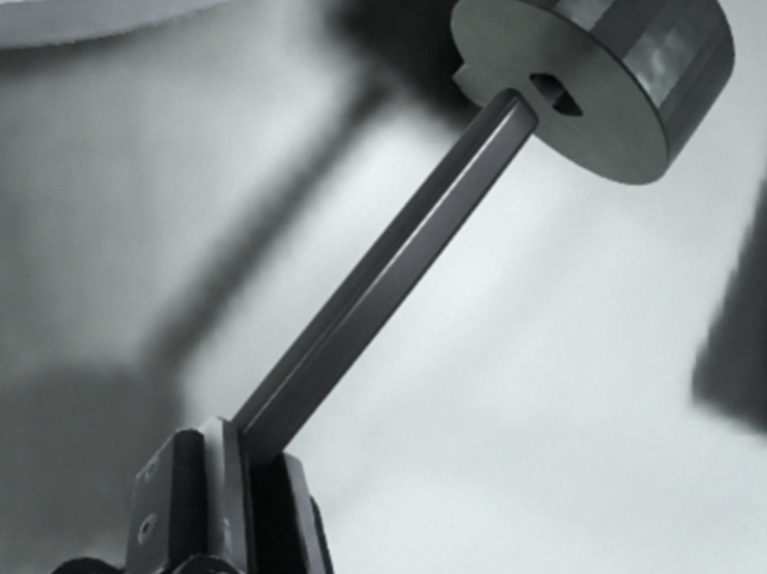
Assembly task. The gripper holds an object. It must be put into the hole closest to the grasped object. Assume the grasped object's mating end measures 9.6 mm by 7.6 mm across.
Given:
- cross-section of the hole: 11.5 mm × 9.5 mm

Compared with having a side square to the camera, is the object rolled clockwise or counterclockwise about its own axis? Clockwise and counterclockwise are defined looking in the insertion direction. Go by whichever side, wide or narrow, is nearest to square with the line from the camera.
clockwise
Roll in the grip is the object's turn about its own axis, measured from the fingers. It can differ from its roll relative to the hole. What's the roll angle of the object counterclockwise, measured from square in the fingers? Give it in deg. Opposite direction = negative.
-3
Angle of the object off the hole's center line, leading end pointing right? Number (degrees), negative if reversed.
-1
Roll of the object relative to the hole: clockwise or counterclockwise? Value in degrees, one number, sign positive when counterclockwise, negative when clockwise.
-6
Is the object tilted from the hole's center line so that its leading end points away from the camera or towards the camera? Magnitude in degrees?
0°
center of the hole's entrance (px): [555, 94]
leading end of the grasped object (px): [524, 100]
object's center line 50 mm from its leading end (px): [369, 293]
